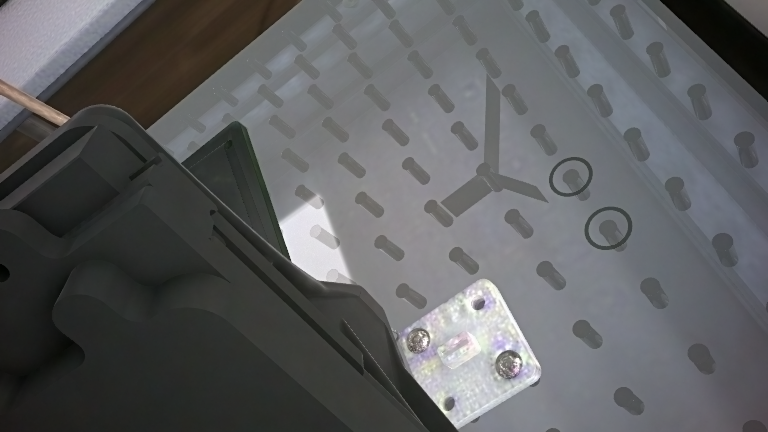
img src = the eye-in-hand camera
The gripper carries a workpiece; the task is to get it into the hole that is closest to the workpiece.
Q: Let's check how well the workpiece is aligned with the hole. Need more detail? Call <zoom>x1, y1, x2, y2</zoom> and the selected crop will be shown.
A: <zoom>370, 300, 500, 430</zoom>
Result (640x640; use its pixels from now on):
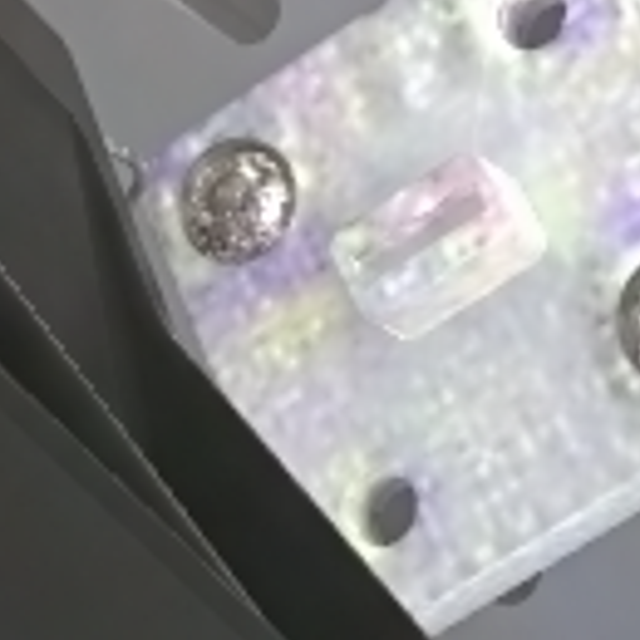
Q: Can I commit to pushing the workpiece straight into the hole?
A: Not yet. Turn the workpiece 9 degrees clockwise, as seen from its back end. Move the workpiece 8.1 mm toward the top of the picture. Then slide it straight in.
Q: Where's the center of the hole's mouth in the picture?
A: (417, 233)
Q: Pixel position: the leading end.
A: (123, 216)
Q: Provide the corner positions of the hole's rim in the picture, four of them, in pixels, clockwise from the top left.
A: (351, 257), (470, 181), (484, 209), (364, 285)
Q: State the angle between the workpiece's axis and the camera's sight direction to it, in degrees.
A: 35 degrees
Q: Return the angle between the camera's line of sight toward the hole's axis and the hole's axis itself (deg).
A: 30 degrees
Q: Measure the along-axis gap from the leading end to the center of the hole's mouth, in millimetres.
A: 32.2 mm
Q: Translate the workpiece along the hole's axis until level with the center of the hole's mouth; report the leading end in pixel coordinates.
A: (363, 343)
